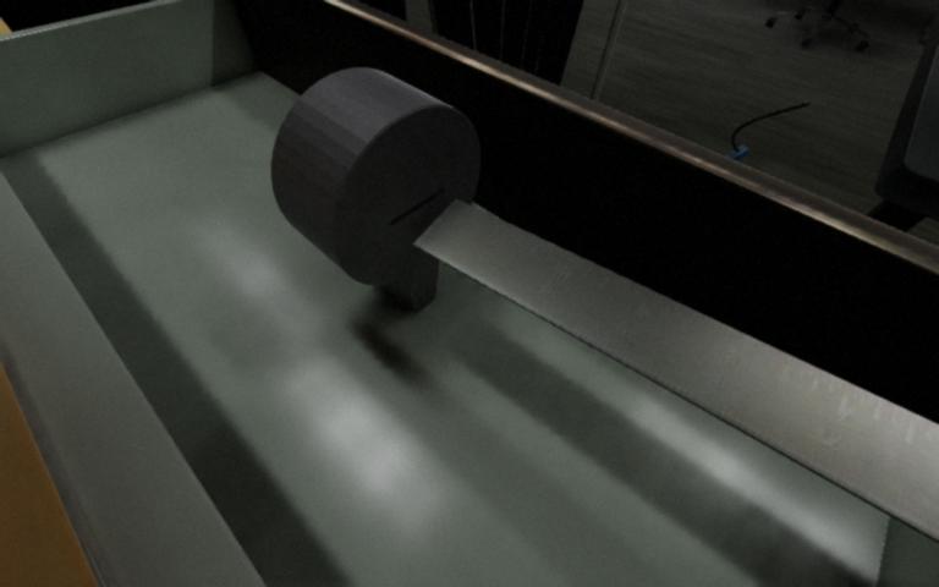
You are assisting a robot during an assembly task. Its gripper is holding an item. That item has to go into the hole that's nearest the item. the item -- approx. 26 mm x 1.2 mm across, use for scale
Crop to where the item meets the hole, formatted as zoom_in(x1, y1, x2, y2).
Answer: zoom_in(360, 100, 700, 440)
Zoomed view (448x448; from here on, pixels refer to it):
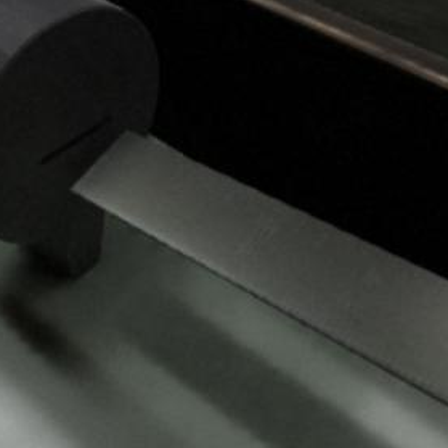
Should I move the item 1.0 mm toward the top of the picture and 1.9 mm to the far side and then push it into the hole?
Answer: No. That move goes the wrong way. Swing the item's back end 6° toward the bottom of the picture, pivoting on its leading end. Turn it 11° clockwise, as seen from its back end. Shift the item 1.0 mm toward the top of the picture and 1.9 mm to the near side. Then push it straight in.
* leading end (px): [99, 159]
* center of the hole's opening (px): [76, 140]
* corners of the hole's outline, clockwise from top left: [40, 159], [110, 115], [110, 122], [41, 166]
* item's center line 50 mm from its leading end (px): [253, 238]
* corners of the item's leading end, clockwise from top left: [126, 128], [127, 131], [70, 192], [69, 189]
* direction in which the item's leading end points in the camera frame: [-0.79, -0.46, 0.40]
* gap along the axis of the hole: 8.7 mm
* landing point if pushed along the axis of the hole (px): [78, 145]
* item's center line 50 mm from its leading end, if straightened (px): [241, 258]
